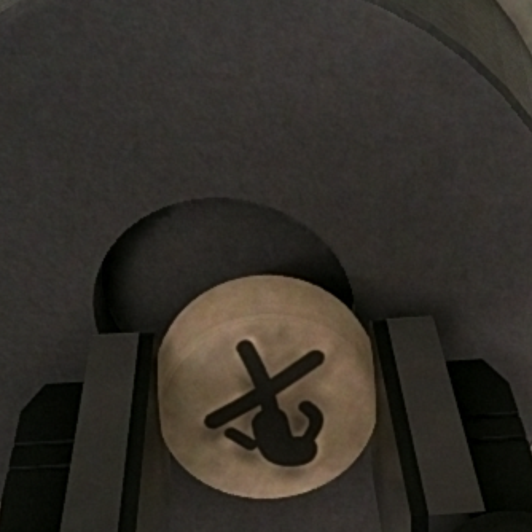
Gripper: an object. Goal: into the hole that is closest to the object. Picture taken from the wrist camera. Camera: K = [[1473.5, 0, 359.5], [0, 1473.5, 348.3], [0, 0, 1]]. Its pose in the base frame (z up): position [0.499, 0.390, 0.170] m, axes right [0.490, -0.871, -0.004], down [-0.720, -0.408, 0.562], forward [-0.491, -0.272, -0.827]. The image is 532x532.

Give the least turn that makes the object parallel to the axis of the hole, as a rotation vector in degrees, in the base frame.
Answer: [-3, -5, 0]
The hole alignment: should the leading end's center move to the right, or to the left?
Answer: left
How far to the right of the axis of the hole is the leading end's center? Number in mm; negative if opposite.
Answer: 5
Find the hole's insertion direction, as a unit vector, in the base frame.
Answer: [0.00, 0.00, -1.00]
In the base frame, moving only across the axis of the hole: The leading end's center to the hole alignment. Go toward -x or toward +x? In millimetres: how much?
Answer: 1 mm +x
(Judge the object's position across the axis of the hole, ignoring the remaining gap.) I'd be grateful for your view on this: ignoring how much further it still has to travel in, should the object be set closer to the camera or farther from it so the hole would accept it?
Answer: closer
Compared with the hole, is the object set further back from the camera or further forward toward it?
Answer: Further back
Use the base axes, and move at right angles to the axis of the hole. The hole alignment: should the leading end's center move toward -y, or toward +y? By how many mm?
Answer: 6 mm +y
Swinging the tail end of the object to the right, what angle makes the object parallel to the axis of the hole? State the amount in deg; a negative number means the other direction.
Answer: -5
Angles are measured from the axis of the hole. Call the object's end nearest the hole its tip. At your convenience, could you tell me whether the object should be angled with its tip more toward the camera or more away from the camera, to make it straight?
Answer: Toward
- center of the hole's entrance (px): x=224, y=313
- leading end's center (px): x=265, y=362
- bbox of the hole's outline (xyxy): [93, 198, 354, 417]
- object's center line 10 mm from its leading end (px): x=268, y=411
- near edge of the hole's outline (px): x=237, y=199
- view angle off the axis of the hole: 33 degrees
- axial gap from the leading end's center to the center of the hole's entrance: 4 mm
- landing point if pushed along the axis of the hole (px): x=267, y=341
